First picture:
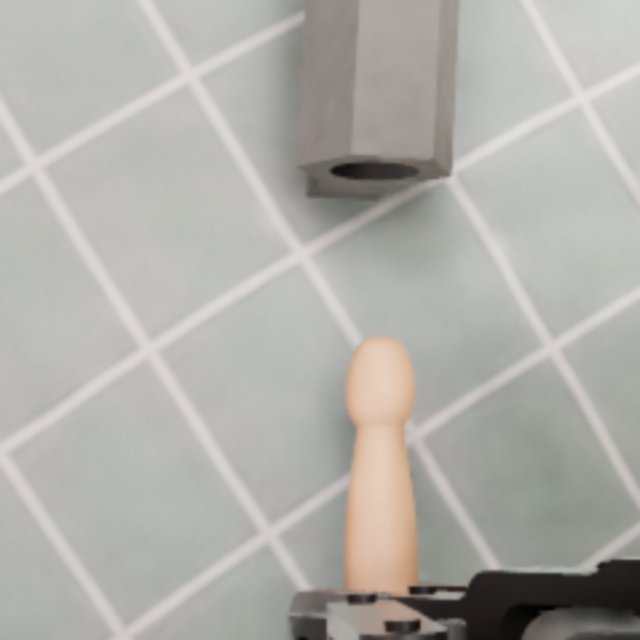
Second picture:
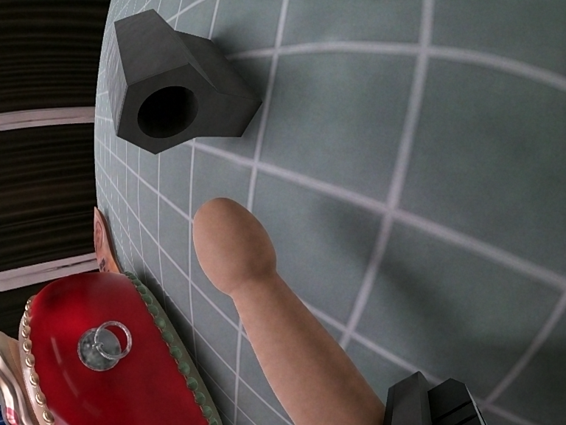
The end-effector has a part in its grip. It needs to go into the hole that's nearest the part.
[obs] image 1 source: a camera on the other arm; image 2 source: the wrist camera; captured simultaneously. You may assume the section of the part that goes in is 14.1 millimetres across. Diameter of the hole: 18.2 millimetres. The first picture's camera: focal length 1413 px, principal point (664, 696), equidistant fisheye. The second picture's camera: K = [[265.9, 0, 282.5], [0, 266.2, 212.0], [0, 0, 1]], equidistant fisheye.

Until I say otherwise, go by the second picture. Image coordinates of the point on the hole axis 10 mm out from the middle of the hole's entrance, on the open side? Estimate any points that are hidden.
(178, 136)
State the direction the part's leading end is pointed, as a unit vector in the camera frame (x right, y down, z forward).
[-0.52, -0.78, 0.33]
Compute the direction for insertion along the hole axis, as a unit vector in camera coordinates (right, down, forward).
[-0.51, -0.79, 0.33]
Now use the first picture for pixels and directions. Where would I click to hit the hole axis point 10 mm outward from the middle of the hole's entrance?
(373, 219)
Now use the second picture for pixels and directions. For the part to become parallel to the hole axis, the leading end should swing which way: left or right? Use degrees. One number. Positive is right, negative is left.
1
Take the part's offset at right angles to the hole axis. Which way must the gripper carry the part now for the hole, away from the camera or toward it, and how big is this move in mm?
Away from the camera, 2.5 mm.
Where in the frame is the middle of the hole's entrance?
(168, 113)
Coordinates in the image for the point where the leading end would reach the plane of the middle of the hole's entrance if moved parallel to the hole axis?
(164, 108)
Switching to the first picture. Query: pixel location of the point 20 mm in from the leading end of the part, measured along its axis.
(380, 436)
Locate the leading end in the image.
(380, 336)
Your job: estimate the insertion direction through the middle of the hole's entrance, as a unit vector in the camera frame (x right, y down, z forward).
[0.02, -0.99, -0.16]
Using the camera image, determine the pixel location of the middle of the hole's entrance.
(374, 171)
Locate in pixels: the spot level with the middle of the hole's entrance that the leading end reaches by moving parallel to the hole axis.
(385, 170)
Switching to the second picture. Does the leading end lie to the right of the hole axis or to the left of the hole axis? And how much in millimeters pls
0.3 mm left
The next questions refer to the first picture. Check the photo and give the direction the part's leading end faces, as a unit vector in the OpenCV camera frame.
[0.01, -0.99, -0.17]
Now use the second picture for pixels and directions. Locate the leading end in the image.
(210, 205)
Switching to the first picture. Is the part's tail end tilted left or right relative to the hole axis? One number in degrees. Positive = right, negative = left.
1
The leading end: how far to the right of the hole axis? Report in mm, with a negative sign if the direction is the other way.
2.2
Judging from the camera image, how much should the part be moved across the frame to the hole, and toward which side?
2.2 mm toward the left
